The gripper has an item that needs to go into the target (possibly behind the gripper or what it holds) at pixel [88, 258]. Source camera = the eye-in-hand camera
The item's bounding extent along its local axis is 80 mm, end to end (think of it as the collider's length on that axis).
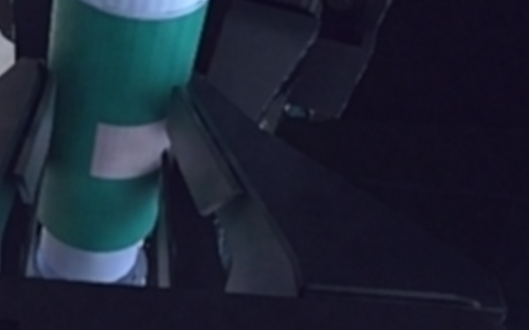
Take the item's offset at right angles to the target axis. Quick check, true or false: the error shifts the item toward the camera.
False

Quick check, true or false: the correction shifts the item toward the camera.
True
